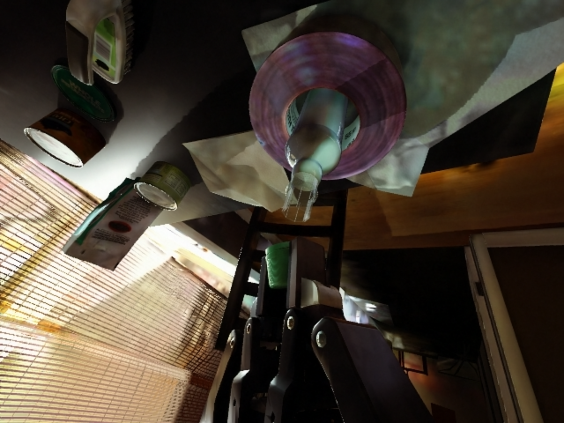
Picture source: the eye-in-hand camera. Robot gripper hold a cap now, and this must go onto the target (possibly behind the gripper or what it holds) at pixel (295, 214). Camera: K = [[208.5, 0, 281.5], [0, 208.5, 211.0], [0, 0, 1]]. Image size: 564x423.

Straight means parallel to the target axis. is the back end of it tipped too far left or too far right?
right
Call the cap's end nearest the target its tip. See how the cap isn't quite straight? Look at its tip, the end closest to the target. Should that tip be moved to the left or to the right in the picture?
Right
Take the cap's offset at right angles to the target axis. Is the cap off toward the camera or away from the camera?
toward the camera
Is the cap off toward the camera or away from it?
toward
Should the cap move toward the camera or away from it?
away
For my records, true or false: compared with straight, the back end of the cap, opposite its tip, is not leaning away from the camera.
False
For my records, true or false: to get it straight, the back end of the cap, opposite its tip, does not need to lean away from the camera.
True
